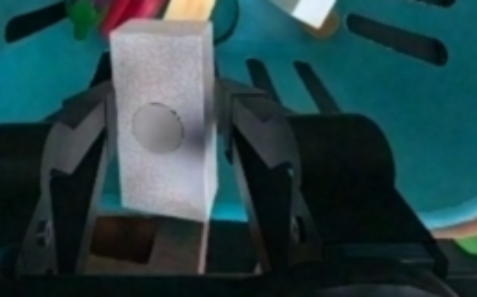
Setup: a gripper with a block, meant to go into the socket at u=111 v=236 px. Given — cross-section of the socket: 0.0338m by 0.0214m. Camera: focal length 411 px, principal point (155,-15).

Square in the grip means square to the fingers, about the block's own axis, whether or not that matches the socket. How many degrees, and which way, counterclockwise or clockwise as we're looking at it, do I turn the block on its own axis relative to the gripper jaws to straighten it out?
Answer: 17 degrees counterclockwise
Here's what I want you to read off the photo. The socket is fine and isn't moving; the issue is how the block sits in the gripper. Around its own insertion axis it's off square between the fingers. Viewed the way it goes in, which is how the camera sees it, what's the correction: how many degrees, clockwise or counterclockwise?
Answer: 17 degrees counterclockwise
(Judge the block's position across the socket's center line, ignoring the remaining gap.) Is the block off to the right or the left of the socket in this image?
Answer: The right
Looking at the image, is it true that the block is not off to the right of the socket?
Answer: No
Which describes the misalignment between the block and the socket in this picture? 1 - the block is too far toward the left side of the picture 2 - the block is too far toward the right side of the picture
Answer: 2
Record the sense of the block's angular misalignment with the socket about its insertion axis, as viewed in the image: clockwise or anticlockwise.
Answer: clockwise
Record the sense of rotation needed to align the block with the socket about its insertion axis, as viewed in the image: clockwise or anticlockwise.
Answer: anticlockwise
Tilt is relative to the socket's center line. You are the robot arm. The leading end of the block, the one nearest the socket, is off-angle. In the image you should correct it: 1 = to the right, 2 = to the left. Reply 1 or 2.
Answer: 2
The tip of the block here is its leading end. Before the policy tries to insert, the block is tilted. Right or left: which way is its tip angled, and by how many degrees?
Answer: Right, 4 degrees
